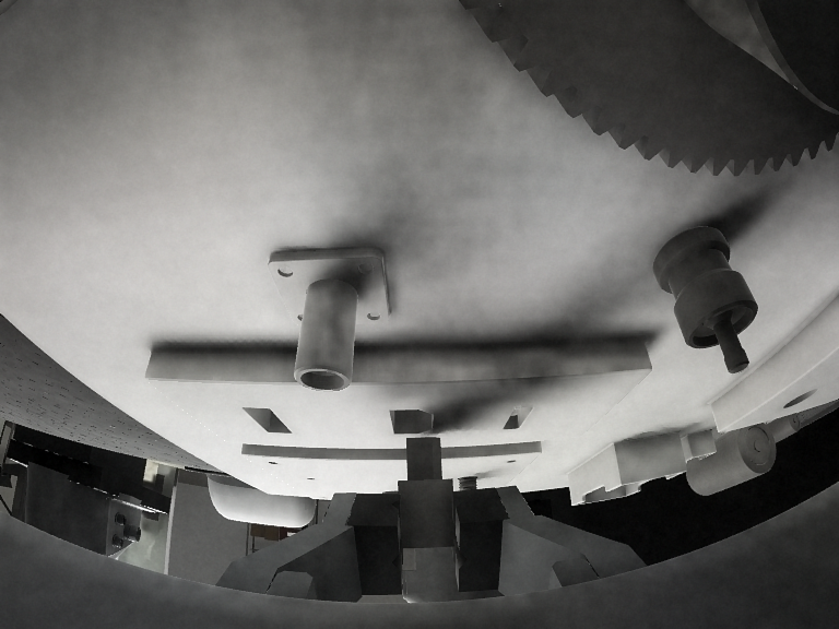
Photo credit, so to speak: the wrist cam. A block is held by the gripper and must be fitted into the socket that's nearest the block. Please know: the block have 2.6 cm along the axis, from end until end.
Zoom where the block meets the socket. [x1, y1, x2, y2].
[330, 360, 550, 580]
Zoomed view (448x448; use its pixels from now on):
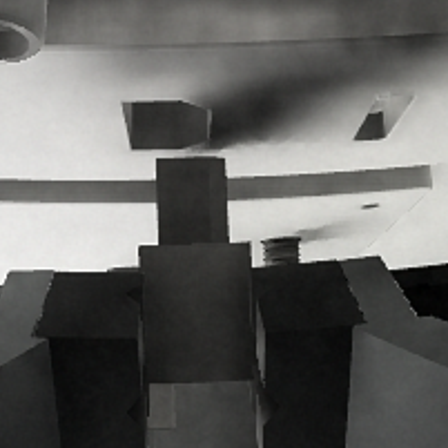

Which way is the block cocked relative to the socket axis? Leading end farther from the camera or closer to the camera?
Closer

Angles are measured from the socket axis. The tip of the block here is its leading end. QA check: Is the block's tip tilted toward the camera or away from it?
The tip is tilted 10° toward the camera.

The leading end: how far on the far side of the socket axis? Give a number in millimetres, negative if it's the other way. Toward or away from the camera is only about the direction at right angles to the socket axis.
3

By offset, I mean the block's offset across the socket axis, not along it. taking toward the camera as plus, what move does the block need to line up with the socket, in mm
+3 mm

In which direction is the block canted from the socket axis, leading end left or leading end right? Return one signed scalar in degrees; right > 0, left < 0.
-1

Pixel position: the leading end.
(190, 165)

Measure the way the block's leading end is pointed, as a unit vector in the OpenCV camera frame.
[-0.03, -0.91, 0.42]

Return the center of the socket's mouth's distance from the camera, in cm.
10.0 cm

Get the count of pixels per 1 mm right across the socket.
8.2

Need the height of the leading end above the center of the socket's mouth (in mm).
4

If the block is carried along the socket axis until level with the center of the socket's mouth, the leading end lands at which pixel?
(189, 136)

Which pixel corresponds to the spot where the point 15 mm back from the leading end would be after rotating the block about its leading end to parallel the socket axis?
(193, 283)
